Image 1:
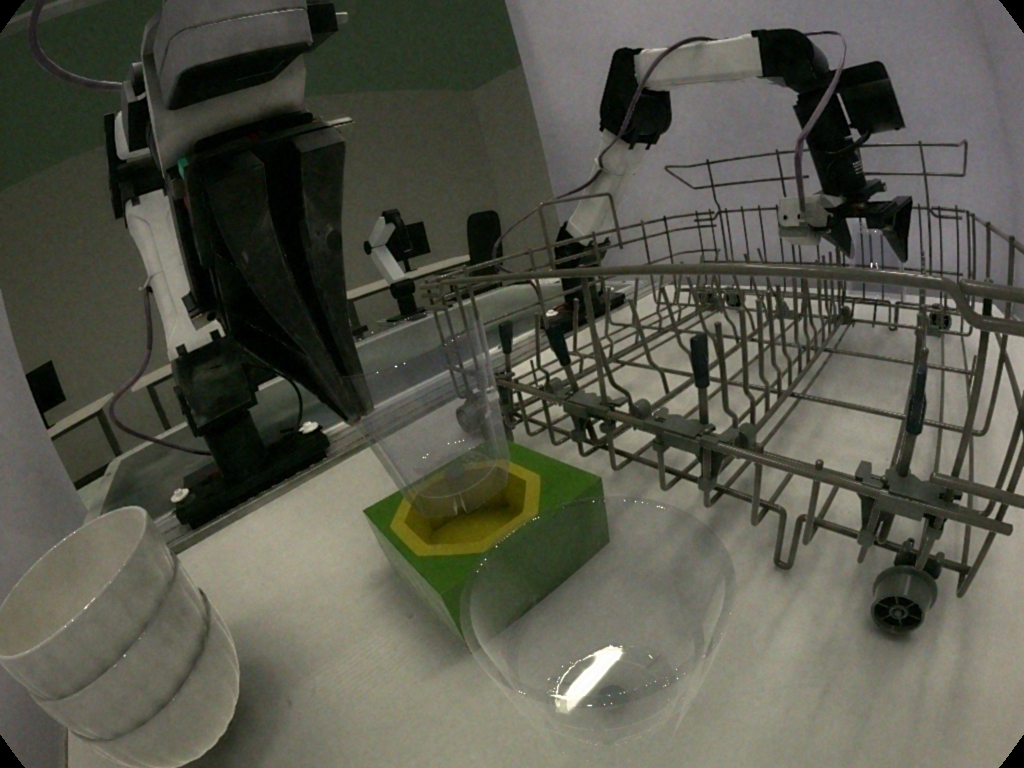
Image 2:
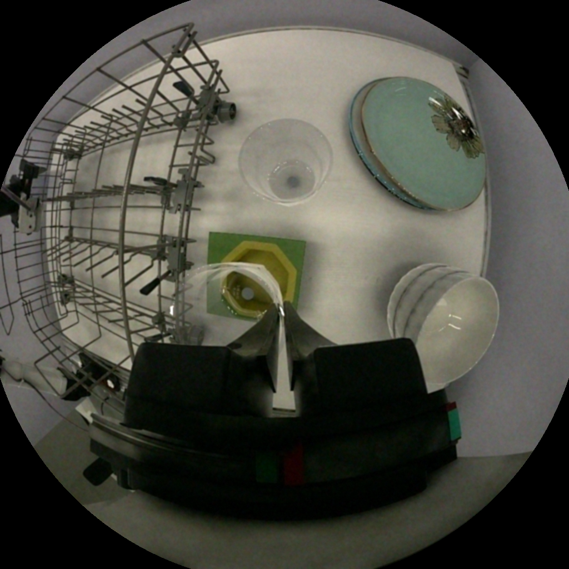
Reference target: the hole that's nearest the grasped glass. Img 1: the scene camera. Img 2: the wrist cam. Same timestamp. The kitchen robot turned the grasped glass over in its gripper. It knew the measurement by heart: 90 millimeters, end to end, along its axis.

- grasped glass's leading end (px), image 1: [458, 479]
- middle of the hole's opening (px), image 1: [465, 502]
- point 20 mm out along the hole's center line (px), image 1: [455, 473]
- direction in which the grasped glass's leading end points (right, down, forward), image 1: [0.26, 0.87, 0.42]
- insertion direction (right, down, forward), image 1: [0.22, 0.91, 0.36]
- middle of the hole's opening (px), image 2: [256, 281]
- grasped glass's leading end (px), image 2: [248, 292]
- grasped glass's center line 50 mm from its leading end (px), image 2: [237, 307]
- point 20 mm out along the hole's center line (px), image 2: [251, 285]
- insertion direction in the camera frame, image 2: [0.12, -0.24, 0.96]
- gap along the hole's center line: 9.1 mm
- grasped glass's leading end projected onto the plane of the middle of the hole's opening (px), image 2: [251, 289]
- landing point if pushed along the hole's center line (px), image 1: [462, 491]
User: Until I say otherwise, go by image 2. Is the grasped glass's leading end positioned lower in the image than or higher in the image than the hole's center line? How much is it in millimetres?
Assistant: lower, 9.9 mm
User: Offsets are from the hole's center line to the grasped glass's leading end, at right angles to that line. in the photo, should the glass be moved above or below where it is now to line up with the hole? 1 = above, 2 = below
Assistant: 1
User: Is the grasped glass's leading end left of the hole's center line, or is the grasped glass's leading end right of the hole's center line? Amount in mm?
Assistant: left, 5.9 mm
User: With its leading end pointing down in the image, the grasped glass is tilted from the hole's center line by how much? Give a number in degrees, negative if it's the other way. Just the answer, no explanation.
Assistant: +1
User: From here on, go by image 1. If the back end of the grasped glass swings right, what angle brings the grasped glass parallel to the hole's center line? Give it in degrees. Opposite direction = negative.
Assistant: +4
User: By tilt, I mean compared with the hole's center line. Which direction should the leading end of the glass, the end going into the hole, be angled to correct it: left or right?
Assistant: left
